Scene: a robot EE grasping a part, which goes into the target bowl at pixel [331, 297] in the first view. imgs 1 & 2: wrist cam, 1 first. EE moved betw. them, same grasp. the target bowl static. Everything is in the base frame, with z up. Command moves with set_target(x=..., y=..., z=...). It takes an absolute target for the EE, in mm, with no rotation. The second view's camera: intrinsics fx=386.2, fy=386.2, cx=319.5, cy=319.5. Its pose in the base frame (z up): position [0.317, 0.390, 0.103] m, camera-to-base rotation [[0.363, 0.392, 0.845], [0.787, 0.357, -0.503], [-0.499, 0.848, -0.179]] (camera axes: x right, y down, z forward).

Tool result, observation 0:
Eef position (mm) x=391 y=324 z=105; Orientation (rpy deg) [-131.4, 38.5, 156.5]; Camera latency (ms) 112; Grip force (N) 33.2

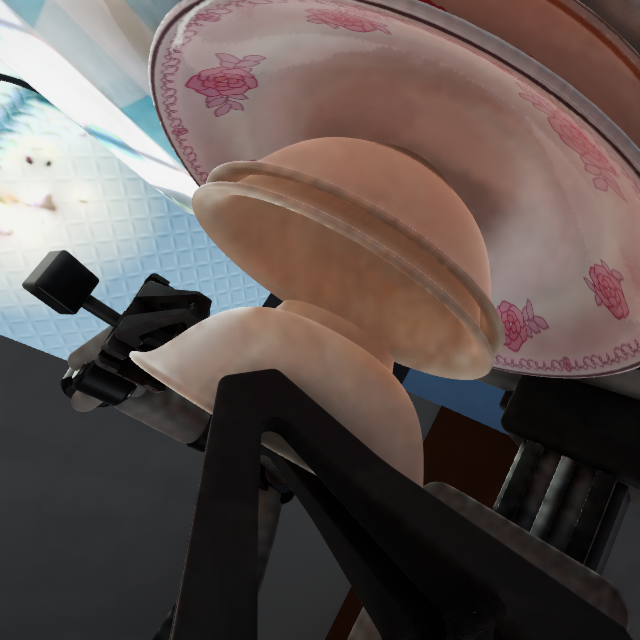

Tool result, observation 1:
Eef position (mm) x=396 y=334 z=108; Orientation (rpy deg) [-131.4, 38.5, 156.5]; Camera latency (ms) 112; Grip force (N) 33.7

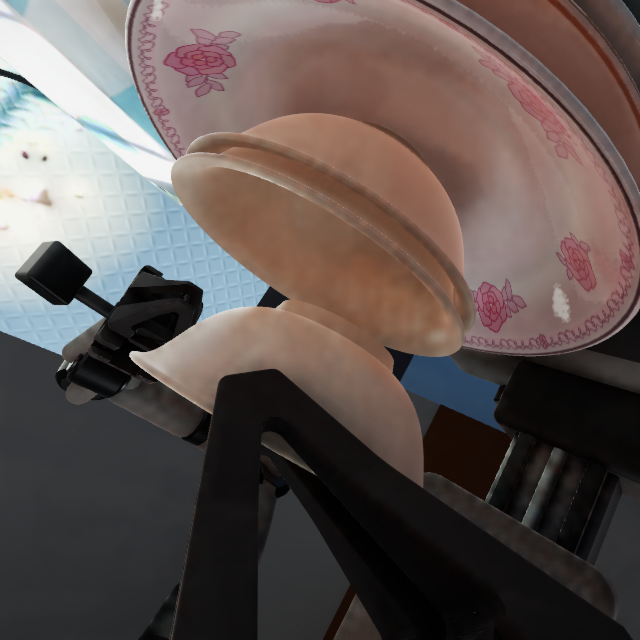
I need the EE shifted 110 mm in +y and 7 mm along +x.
set_target(x=403, y=444, z=108)
